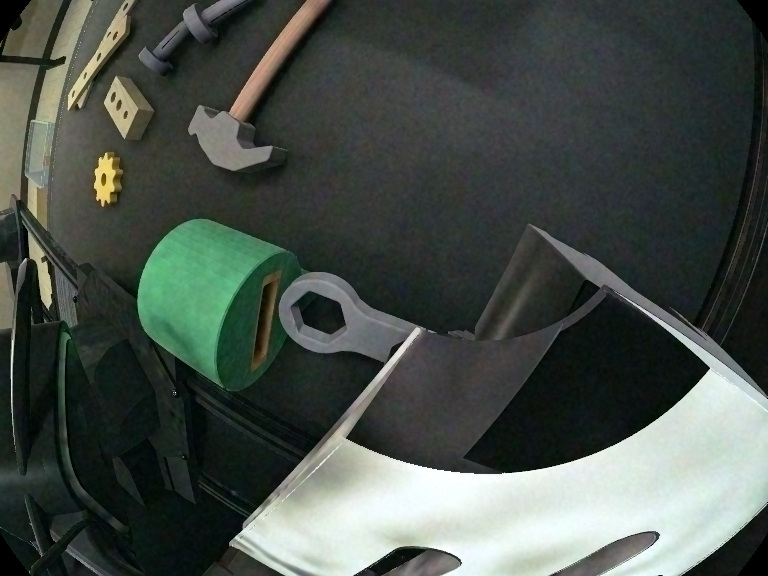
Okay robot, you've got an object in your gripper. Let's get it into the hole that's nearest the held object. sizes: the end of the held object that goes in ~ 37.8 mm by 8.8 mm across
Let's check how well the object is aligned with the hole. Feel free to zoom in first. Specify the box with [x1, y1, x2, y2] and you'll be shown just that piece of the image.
[250, 210, 450, 410]
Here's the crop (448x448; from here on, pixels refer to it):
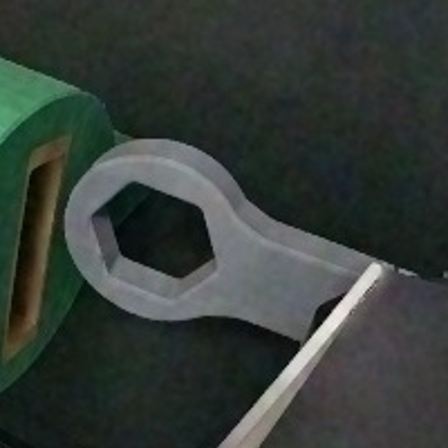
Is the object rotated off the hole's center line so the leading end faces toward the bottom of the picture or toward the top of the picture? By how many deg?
down, 2.8°
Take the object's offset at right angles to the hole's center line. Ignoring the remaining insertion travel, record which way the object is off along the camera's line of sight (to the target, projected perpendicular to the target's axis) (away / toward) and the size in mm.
Away, 3.2 mm
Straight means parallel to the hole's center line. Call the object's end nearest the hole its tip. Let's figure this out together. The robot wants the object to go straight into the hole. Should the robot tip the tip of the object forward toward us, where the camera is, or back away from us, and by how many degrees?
Back away from us, 9.2 degrees.
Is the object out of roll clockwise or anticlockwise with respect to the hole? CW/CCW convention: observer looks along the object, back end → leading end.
anticlockwise
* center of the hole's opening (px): (32, 254)
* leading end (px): (72, 201)
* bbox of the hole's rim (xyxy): [5, 153, 65, 348]
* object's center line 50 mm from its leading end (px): (304, 290)
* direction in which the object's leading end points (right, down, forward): [-0.94, -0.35, -0.04]
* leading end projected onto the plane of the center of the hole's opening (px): (65, 198)
